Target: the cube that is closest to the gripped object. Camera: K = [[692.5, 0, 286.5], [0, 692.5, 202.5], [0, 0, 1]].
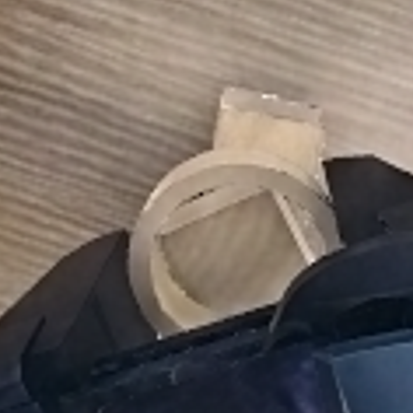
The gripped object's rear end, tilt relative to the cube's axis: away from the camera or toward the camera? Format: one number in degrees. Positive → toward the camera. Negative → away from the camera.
-4

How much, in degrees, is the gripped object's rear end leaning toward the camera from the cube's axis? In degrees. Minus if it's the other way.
-4

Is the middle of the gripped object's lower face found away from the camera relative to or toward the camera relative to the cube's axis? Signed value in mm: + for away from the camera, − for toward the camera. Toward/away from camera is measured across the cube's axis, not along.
-8.8

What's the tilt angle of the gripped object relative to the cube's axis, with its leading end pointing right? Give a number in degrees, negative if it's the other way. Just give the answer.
-2
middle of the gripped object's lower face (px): (240, 242)
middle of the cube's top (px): (240, 266)
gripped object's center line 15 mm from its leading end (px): (239, 269)
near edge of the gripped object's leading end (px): (252, 145)
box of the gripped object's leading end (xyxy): [139, 146, 339, 331]
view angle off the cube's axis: 17°
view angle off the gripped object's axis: 19°
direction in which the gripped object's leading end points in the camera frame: [-0.06, -0.28, 0.96]

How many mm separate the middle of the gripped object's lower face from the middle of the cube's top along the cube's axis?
Can't tell exactly at this size: about 8 to 25 mm. A closer look would help.
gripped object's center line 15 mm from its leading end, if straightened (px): (237, 262)
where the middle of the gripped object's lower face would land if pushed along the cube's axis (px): (241, 229)
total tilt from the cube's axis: 5°
